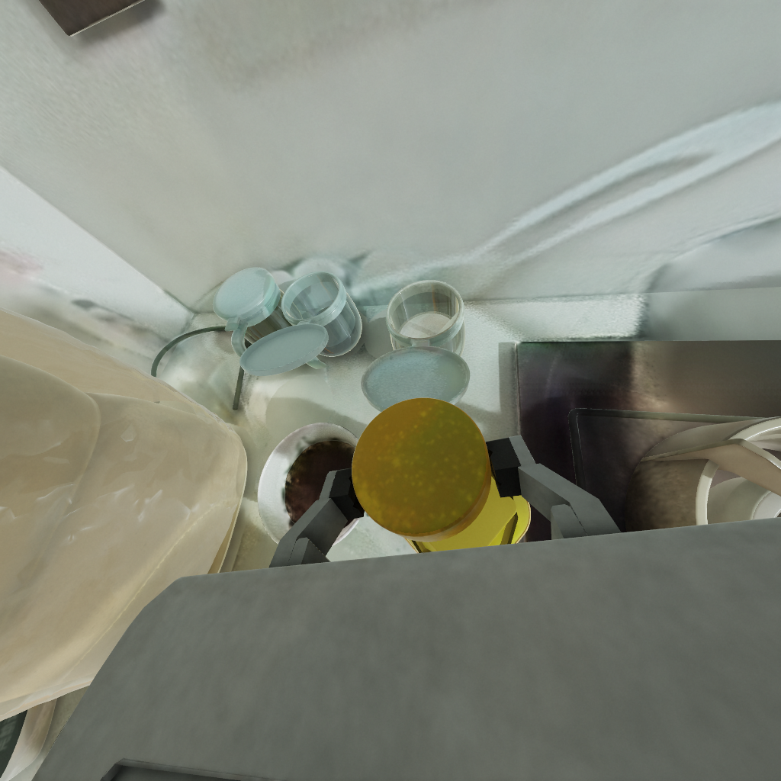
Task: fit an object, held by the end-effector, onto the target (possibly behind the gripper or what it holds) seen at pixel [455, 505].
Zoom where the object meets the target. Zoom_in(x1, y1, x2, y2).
zoom_in(290, 330, 570, 610)
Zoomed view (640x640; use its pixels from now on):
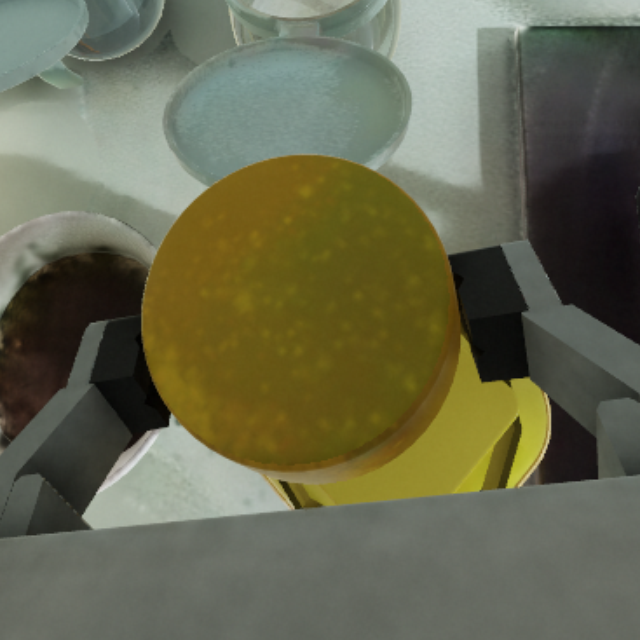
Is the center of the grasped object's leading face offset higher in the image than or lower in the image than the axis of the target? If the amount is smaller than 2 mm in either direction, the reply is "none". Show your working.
Lower end at [307, 319], target at [378, 401]
Gap along the axis ≈ 7.5 mm
Pushed straight on, it lands at [311, 324]
Its miss has a component of 78.2 px toward the top of the picture
Scale that way ≈ 4.84 px/mm
Offset = 78.2 / 4.84 = 16.2 mm
Final answer: higher
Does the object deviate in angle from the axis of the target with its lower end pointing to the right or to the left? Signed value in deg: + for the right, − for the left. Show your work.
Lower end at [307, 319]
20 mm back along its center line: [283, 287]
If it were straight, that would be at [296, 304]
The difference has a component of 12.8 px to the left
At about 5.26 px/mm, that's 12.8 / 5.26 = 2.4 mm
Its rear end leans asin(2.4 / 20) = 7° that way, so its lower end points to the right
Final answer: 7
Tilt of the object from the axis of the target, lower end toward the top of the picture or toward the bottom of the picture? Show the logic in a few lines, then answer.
Lower end at [307, 319]
20 mm back along its center line: [283, 287]
If it were straight, that would be at [296, 304]
The difference has a component of 18.1 px toward the top of the picture
At about 5.39 px/mm, that's 18.1 / 5.39 = 3.4 mm
Its rear end leans asin(3.4 / 20) = 10° that way, so its lower end points toward the bottom of the picture
Final answer: down
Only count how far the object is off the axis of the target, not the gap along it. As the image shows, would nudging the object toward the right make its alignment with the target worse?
No
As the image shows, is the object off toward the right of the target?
No
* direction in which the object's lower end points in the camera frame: [0.34, 0.54, 0.77]
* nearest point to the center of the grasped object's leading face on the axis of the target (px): [379, 400]
